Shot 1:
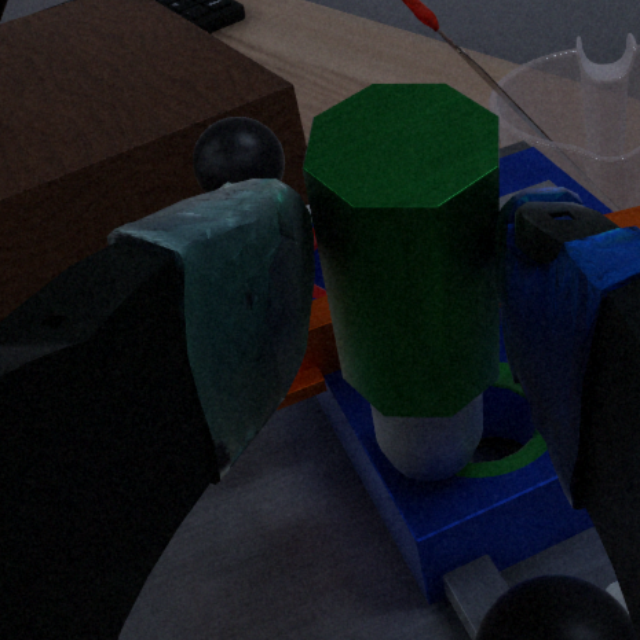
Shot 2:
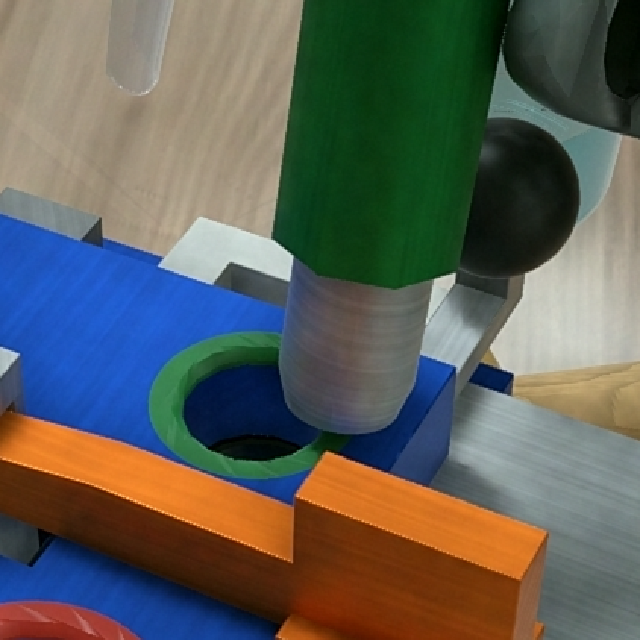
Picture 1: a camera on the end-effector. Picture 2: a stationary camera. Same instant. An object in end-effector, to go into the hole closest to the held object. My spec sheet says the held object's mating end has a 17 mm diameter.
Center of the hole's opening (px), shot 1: (481, 415)
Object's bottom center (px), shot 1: (430, 442)
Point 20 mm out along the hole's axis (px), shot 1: (470, 324)
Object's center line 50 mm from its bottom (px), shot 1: (410, 223)
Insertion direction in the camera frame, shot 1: [0.11, 0.81, 0.57]
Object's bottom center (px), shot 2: (341, 402)
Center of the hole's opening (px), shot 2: (254, 402)
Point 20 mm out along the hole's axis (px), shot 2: (255, 281)
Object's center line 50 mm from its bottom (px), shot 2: (402, 32)
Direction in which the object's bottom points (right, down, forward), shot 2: [-0.08, 0.82, 0.57]
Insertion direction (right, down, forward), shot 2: [0.03, 0.71, 0.70]
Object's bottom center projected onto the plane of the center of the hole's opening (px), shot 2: (340, 414)
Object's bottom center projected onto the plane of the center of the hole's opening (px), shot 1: (432, 451)
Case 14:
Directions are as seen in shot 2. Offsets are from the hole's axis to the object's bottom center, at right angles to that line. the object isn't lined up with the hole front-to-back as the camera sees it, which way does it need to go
back, away from the camera
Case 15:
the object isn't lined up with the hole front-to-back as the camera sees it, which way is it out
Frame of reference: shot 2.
forward, toward the camera
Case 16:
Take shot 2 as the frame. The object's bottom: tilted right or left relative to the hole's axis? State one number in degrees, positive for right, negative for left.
-6.1
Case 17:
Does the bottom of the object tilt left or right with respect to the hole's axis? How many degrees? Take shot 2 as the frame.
Left, 6.1°
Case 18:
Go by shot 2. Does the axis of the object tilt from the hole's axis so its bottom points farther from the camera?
No
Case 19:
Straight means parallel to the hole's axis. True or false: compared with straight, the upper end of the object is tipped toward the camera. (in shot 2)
False
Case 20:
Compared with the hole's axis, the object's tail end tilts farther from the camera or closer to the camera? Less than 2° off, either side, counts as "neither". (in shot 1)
Closer
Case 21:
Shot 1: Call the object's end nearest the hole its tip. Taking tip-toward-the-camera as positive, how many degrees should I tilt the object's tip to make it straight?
11.5 degrees
